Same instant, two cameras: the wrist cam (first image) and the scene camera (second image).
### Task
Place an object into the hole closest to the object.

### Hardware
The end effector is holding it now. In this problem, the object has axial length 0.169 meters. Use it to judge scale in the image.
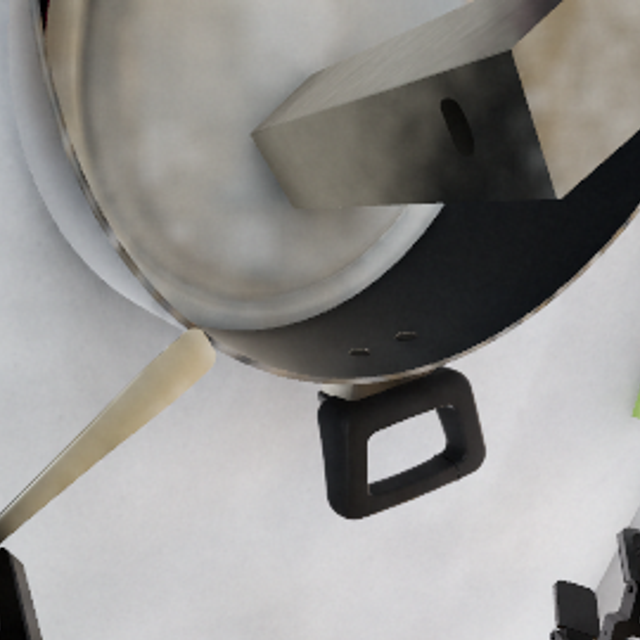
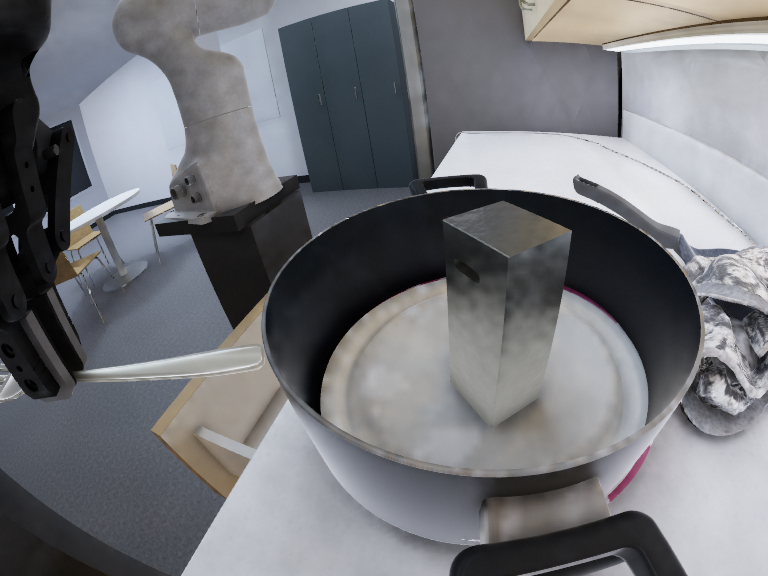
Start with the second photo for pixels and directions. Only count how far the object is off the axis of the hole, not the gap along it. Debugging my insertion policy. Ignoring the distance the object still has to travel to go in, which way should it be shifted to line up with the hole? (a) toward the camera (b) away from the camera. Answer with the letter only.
a
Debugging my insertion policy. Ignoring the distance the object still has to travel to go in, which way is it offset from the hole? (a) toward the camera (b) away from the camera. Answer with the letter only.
b
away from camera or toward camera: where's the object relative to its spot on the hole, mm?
away from camera, 3.6 mm
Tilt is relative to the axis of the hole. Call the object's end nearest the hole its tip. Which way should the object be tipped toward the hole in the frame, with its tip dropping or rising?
rising
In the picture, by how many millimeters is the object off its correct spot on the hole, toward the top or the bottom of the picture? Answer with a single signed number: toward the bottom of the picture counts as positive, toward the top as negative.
+1.1 mm
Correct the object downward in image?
No
